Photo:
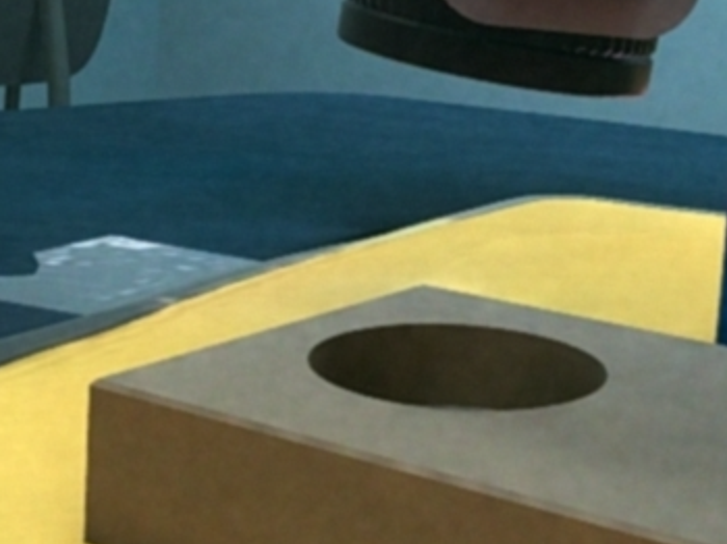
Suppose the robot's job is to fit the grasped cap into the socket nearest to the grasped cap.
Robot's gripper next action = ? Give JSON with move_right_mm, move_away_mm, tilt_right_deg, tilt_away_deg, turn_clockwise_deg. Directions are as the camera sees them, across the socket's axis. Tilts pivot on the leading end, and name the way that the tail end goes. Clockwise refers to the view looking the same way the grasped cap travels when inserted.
{"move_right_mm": -1.1, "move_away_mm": 11.3, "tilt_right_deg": -6, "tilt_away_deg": 3, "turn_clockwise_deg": 0}
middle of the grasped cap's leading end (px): (493, 64)
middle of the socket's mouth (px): (459, 362)
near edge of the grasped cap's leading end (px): (491, 84)
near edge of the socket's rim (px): (455, 410)
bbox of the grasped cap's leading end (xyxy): [336, 32, 645, 100]
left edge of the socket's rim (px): (308, 352)
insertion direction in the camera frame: [-0.09, 0.99, 0.14]
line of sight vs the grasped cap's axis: 84°
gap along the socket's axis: 33.1 mm
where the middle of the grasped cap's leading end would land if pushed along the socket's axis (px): (467, 395)
